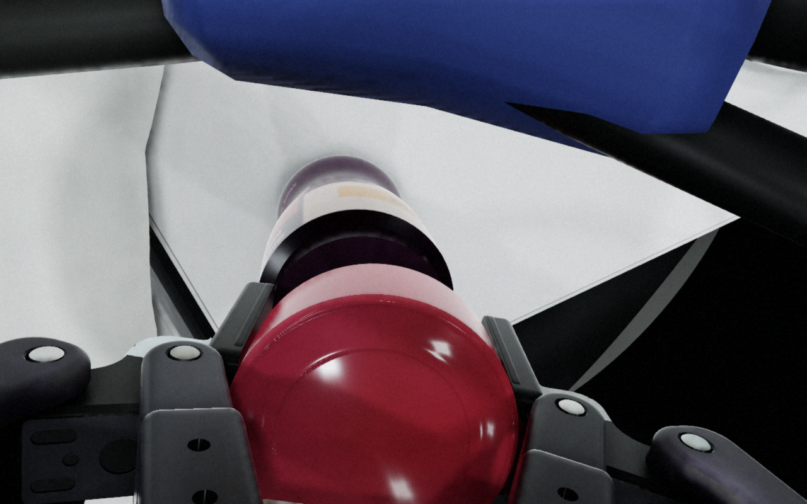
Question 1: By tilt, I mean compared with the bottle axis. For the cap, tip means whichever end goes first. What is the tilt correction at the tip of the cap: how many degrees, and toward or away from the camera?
4° toward the camera
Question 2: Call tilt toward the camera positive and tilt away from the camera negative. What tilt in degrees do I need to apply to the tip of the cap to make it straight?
+4°
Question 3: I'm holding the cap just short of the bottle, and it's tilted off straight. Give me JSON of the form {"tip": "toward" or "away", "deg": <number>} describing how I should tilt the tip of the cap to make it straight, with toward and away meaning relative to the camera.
{"tip": "toward", "deg": 4}
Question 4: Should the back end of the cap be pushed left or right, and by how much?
Right, 5°
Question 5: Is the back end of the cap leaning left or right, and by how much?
Left, 5°
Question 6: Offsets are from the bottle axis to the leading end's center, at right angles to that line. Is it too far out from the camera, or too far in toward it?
Too far out from the camera, 3.4 mm.
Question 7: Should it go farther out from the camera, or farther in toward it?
Farther in toward the camera, 3.4 mm.
